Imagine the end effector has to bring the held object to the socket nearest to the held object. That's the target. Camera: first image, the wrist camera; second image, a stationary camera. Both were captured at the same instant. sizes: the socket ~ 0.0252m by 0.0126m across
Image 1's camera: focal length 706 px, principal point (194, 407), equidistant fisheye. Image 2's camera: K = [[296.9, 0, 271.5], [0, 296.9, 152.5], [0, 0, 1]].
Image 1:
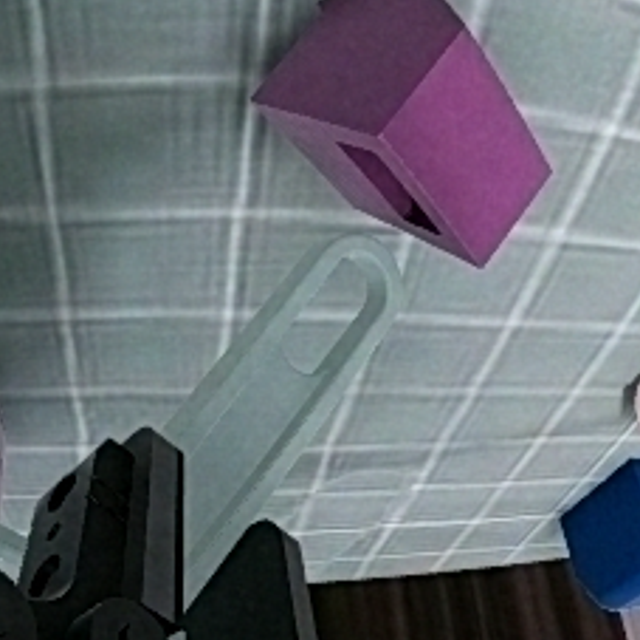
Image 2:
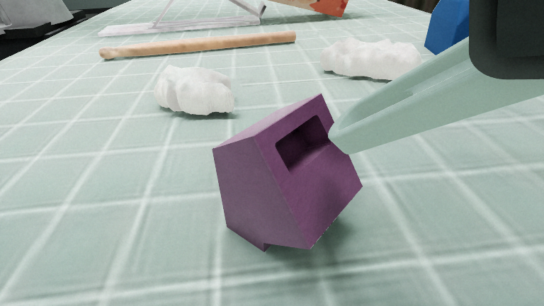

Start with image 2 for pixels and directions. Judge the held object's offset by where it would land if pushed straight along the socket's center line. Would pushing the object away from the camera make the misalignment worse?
Yes

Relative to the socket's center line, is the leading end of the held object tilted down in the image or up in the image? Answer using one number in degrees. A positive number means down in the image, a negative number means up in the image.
7

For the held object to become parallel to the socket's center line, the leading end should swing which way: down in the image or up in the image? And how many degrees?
Up, 7 degrees

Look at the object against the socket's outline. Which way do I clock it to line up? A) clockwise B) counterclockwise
A

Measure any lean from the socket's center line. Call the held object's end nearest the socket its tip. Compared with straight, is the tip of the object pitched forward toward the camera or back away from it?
The tip is pitched back away from the camera.

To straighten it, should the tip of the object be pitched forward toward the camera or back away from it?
The tip should be pitched forward toward the camera.
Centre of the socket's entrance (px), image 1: (390, 189)
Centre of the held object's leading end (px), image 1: (379, 249)
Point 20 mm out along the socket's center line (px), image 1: (324, 274)
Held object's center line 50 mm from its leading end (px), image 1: (216, 463)
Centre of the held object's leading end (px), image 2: (339, 132)
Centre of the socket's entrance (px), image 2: (305, 143)
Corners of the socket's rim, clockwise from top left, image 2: (274, 143), (317, 113), (331, 143), (291, 178)
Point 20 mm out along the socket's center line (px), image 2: (355, 132)
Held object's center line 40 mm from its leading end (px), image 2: (458, 79)
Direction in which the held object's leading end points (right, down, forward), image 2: [-0.45, 0.23, 0.87]
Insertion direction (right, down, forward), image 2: [-0.63, 0.14, 0.76]
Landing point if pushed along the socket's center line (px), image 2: (319, 137)
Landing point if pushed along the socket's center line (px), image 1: (407, 213)
